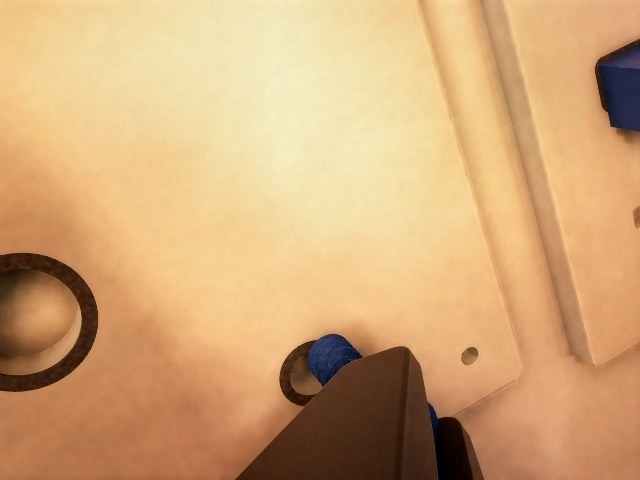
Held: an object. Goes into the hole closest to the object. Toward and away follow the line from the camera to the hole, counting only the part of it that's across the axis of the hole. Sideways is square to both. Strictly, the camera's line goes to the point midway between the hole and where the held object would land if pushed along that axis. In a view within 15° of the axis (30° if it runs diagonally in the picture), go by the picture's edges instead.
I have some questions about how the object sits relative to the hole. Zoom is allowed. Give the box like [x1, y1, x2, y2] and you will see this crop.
[210, 260, 380, 430]
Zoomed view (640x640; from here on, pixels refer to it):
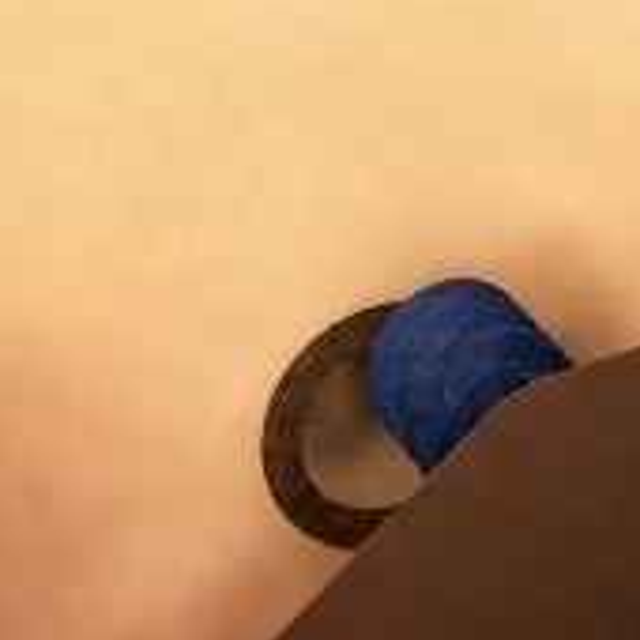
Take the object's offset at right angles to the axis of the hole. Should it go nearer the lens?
No
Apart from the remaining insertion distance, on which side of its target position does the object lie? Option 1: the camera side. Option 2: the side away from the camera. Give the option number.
1
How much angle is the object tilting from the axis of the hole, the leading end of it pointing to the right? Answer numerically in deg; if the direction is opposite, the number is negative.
1
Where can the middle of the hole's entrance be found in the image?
(391, 428)
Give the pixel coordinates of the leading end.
(445, 357)
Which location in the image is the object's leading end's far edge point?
(494, 413)
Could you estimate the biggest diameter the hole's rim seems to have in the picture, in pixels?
191 px
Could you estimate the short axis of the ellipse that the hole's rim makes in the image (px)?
160 px
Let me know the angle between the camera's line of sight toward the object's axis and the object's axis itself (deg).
33 degrees
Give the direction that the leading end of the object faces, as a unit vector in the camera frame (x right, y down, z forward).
[-0.35, -0.29, 0.89]
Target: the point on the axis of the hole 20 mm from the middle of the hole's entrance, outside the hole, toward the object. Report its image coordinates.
(563, 637)
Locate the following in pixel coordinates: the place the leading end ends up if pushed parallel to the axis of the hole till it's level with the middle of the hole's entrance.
(437, 347)
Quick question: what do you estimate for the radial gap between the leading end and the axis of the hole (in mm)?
4.4 mm
